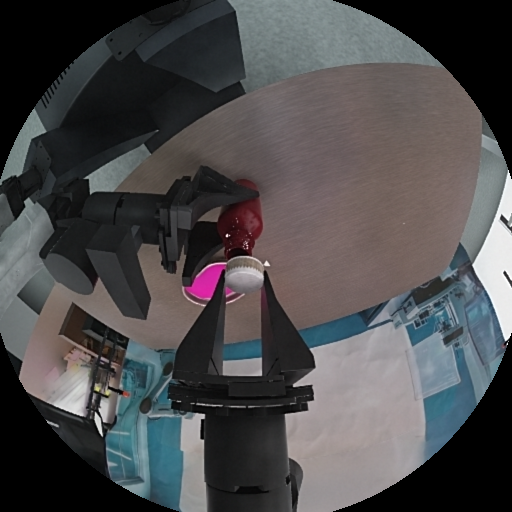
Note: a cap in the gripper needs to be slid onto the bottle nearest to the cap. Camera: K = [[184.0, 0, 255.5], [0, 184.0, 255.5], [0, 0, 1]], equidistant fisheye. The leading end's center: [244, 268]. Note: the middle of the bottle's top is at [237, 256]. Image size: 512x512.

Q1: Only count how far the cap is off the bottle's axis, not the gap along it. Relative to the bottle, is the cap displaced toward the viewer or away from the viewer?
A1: Toward the viewer

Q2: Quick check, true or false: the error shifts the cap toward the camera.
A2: True

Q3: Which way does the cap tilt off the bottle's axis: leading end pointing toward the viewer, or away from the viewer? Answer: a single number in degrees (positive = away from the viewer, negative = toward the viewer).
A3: -3
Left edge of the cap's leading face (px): [225, 267]
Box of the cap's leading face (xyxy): [225, 255, 263, 279]
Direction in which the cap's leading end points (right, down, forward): [-0.01, -0.74, 0.68]
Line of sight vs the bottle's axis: 45°
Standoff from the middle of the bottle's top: 28 mm
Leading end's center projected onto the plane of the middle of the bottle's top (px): [245, 245]
